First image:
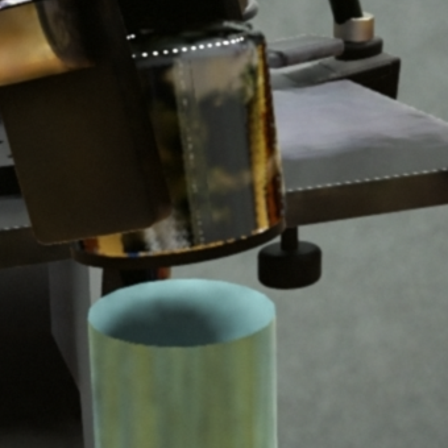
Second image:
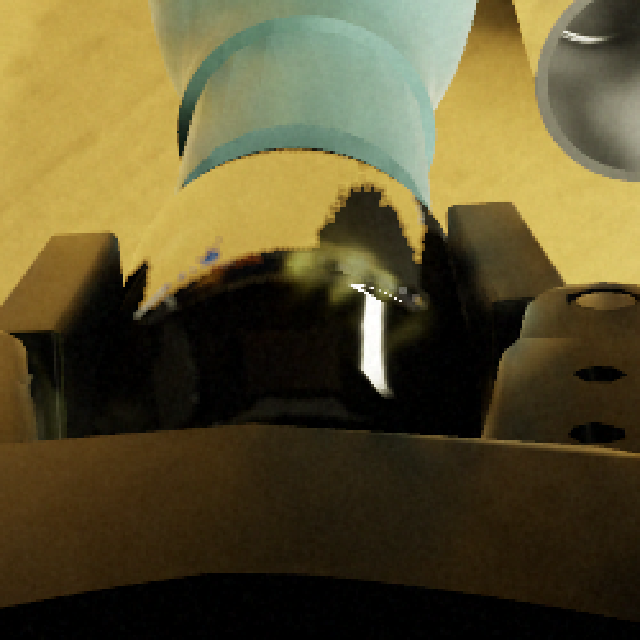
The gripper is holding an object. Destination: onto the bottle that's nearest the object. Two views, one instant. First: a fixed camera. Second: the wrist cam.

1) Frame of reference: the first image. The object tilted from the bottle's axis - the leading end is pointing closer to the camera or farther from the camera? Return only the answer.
closer

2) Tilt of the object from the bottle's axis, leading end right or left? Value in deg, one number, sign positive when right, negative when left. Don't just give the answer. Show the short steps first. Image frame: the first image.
Leading end at [178, 240]
30 mm back along its center line: [150, 62]
If it were straight, that would be at [175, 62]
The difference has a component of 24.8 px left
At about 6.2 px/mm, that's 24.8 / 6.2 = 4.0 mm
Its rear end leans asin(4.0 / 30) = 8° that way, so its leading end points right
Answer: 8

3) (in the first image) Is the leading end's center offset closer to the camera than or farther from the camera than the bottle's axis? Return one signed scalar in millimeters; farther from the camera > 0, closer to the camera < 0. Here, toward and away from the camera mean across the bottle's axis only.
0.0
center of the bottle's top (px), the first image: [181, 310]
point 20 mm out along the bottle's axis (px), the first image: [179, 197]
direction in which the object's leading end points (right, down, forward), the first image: [0.14, 0.94, 0.32]
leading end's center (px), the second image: [296, 301]
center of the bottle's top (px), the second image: [299, 247]
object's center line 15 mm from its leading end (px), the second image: [292, 359]
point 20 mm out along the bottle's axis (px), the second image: [295, 339]
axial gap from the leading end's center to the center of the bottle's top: 12.6 mm
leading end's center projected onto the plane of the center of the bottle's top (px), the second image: [298, 245]
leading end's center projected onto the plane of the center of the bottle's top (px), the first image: [180, 310]
